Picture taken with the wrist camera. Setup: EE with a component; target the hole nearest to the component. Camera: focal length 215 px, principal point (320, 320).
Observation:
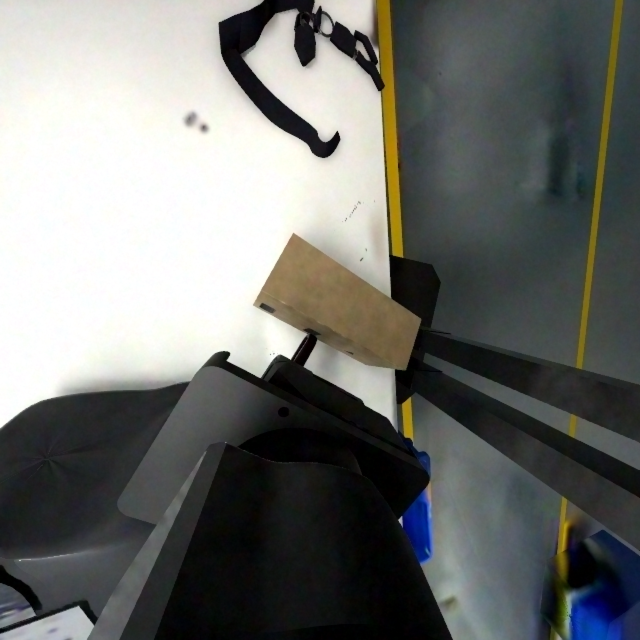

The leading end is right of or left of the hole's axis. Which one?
Right

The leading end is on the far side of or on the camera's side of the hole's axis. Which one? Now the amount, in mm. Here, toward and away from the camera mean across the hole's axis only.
Hard to tell from this view: probably between 5.0 mm to the camera's side and 12.0 mm to the far side. A closer look or another angle would help.

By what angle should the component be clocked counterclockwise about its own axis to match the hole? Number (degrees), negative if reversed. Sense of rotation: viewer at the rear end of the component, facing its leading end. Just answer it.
-1

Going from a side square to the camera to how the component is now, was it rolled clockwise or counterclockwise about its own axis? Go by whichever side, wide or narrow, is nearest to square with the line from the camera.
Clockwise

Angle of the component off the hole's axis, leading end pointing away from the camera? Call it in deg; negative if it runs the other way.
-7

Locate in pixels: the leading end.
(313, 334)

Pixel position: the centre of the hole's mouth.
(311, 332)

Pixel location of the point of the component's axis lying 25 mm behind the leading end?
(297, 361)

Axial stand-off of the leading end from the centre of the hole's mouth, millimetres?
1.9 mm

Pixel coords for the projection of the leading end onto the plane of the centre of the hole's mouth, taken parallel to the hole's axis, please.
(314, 332)
